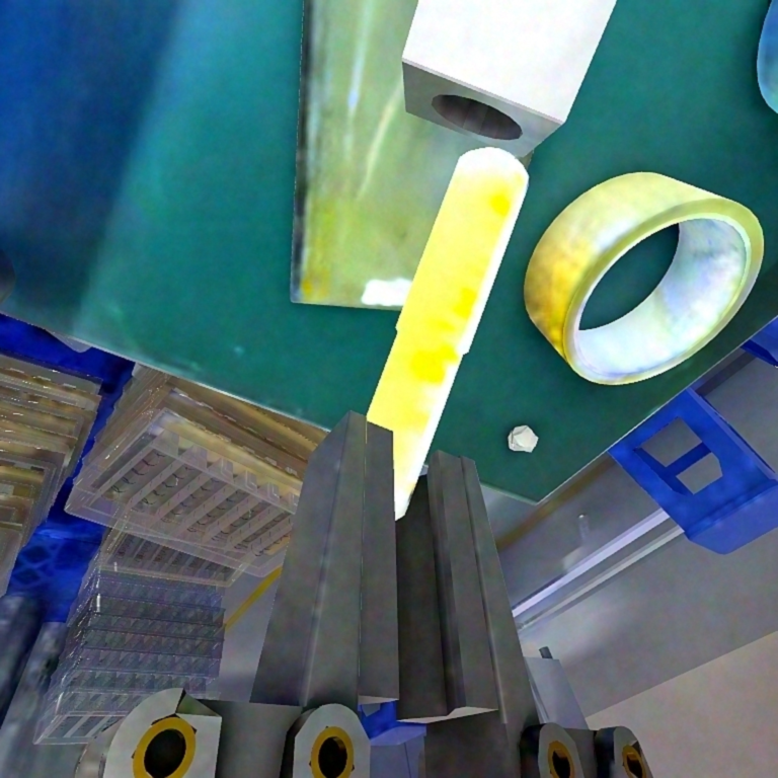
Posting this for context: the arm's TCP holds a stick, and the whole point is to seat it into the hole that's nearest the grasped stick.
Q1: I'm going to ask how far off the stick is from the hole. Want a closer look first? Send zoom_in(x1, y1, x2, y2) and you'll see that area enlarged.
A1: zoom_in(340, 90, 770, 520)
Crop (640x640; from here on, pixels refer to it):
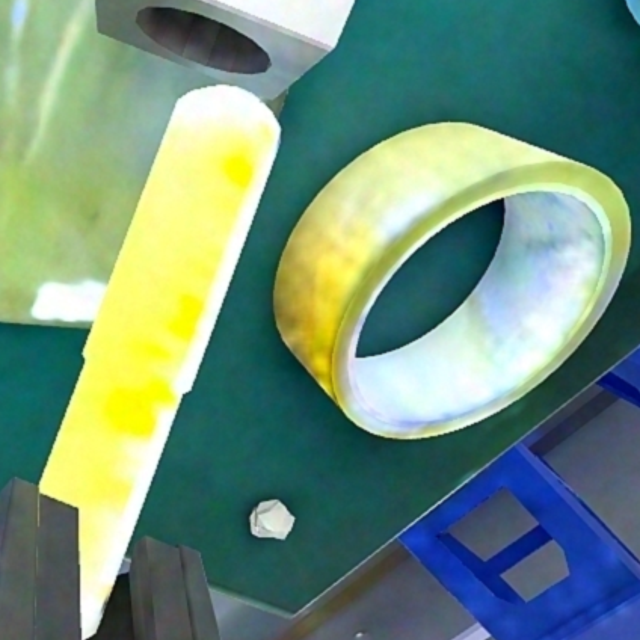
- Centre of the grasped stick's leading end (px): (231, 112)
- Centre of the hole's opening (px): (202, 42)
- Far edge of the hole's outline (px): (197, 63)
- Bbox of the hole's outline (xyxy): [135, 6, 270, 73]
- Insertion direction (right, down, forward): [0.33, -0.89, -0.31]
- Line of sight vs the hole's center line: 75°
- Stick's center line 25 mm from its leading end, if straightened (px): (180, 242)
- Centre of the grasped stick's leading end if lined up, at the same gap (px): (183, 95)
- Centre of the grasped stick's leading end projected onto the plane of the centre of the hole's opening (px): (251, 60)
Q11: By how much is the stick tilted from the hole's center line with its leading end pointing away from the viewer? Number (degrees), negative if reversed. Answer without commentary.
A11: 22
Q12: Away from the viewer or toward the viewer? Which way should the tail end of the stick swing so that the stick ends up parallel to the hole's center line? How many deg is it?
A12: Away, 22°
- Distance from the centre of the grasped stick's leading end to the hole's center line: 10 mm
